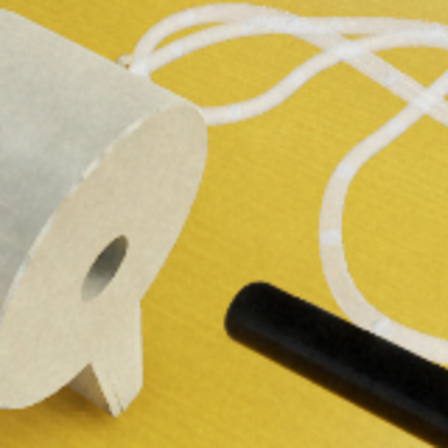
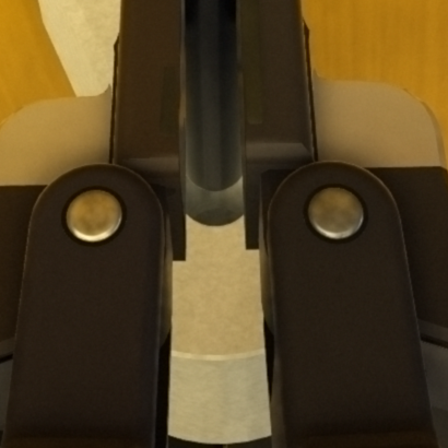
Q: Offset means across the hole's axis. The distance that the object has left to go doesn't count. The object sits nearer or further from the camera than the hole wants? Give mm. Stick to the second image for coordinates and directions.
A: Nearer, 9 mm.
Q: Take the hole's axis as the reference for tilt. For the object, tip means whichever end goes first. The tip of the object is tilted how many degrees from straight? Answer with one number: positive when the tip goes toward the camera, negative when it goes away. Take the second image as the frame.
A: -6.3°
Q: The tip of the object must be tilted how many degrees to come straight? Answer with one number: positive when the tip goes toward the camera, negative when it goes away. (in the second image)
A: +6.3°
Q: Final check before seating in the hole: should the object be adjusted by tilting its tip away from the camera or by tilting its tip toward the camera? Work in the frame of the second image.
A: It should be adjusted by tilting its tip 6.3° toward the camera.
